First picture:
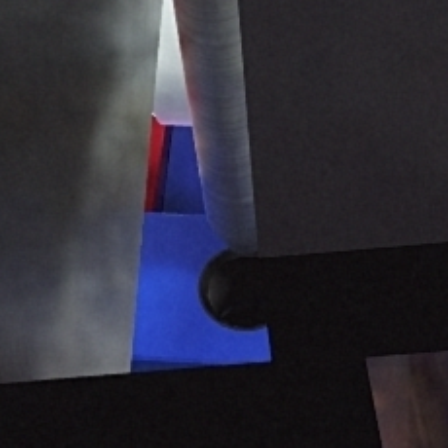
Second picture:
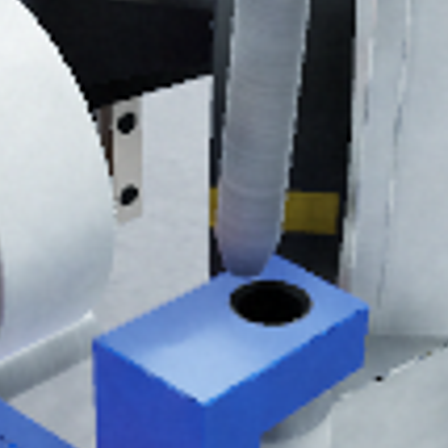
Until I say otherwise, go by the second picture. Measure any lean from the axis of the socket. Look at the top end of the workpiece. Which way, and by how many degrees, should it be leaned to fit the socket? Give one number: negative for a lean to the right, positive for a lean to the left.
+3°

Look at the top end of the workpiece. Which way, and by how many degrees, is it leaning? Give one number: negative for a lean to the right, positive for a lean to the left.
-3°

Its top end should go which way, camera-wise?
Away from the camera.

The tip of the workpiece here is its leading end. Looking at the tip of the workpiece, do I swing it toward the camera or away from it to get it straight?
Toward

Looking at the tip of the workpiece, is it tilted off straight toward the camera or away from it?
Away

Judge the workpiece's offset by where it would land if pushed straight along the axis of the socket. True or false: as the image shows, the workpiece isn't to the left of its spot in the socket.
False

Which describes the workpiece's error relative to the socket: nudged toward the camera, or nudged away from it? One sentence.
It's nudged away from the camera.
